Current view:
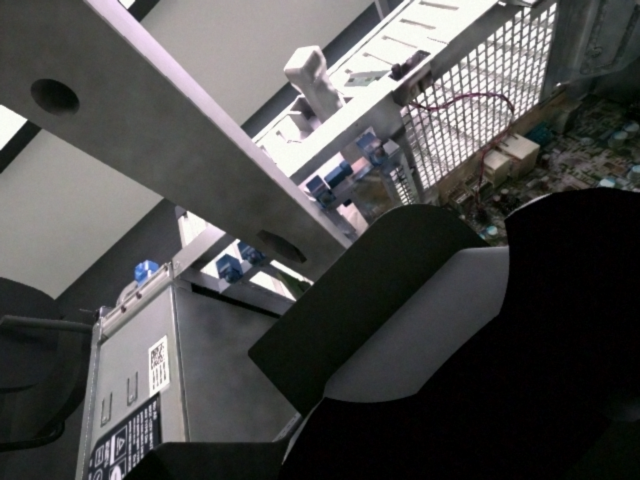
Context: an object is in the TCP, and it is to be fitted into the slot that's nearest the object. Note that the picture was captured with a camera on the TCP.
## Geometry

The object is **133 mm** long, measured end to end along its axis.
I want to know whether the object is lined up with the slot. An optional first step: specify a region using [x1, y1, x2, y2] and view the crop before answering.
[240, 220, 340, 320]
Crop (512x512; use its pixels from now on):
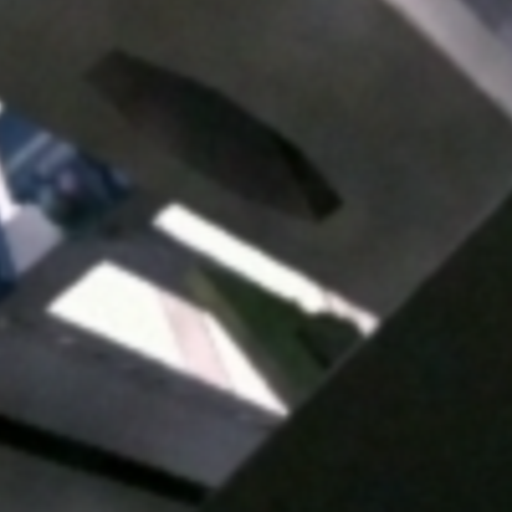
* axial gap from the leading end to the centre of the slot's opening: 10.0 mm
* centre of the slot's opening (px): [228, 145]
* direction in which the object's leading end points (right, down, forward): [-0.62, -0.63, 0.46]

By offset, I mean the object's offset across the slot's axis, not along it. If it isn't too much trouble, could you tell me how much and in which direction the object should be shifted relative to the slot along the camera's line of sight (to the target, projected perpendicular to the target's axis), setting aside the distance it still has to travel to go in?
9.6 mm toward the camera

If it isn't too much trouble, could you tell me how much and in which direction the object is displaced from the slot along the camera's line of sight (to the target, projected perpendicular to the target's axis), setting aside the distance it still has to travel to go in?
9.6 mm away from the camera

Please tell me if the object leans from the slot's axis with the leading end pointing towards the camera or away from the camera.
towards

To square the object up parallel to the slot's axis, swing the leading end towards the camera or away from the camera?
away
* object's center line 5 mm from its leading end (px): [311, 342]

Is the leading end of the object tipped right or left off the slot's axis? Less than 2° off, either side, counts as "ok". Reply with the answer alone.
left

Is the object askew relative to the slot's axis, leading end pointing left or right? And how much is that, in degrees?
left, 13°
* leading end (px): [277, 300]
